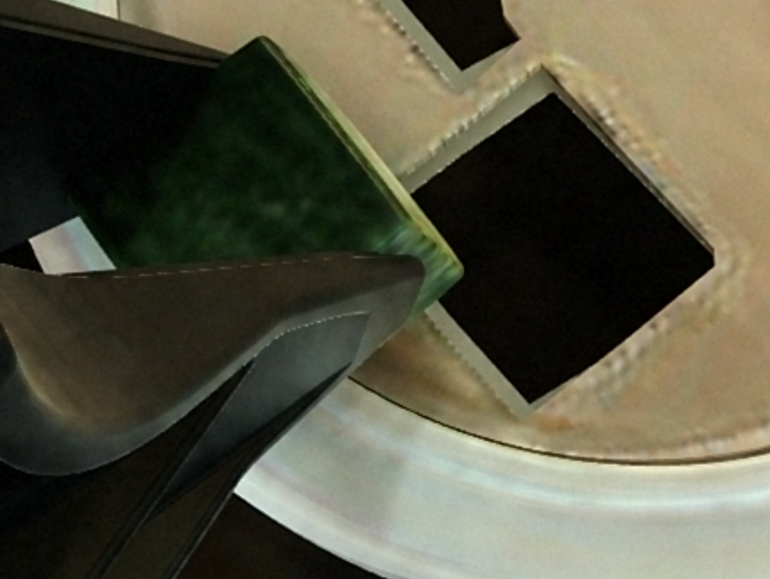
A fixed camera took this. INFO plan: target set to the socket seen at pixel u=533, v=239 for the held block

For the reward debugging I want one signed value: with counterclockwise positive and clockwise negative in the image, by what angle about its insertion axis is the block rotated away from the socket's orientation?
-3°
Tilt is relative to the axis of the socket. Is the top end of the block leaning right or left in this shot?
Left.
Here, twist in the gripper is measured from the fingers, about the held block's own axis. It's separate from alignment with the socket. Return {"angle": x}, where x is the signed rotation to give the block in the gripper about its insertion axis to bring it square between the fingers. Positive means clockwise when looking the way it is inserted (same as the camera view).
{"angle": -2}
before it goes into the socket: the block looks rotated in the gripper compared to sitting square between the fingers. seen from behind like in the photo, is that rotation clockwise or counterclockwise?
clockwise
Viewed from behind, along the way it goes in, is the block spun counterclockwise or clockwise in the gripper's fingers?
clockwise
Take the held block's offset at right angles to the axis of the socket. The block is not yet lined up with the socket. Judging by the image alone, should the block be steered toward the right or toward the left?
Toward the right
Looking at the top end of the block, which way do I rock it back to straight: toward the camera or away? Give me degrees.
Away from the camera, 4°
